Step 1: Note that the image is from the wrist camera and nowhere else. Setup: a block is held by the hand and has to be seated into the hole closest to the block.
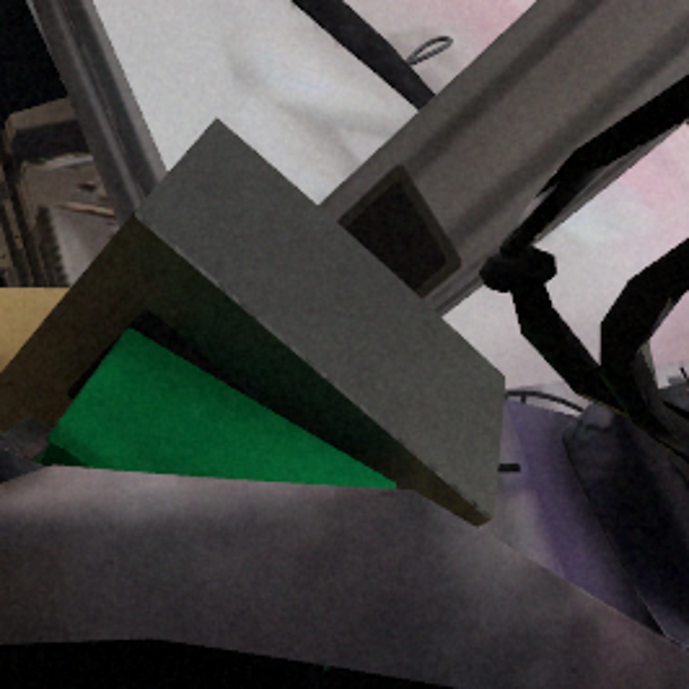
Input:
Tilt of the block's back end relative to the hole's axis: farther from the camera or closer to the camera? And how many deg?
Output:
closer, 3°
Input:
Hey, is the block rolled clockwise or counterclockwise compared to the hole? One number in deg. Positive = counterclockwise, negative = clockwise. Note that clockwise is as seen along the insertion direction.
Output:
+12
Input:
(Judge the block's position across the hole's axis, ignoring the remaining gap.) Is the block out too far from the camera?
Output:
No
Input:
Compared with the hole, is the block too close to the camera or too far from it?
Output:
Too close
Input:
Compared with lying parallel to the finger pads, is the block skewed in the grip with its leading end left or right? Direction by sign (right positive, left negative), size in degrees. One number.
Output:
+2
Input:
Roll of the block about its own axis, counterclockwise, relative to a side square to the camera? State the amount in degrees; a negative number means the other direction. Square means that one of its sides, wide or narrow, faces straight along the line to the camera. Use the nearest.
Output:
-8
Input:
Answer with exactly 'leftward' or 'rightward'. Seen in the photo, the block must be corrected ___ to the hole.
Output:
leftward
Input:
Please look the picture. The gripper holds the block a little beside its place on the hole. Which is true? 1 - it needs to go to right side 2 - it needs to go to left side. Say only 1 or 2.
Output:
2
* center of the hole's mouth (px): (221, 449)
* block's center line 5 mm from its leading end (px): (224, 469)
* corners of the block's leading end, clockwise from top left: (127, 325), (398, 484), (322, 567), (76, 425)
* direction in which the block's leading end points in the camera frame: [0.29, -0.49, 0.82]
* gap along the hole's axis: 2.5 mm
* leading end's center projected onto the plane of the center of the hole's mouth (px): (234, 447)
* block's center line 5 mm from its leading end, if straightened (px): (224, 470)
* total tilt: 3°
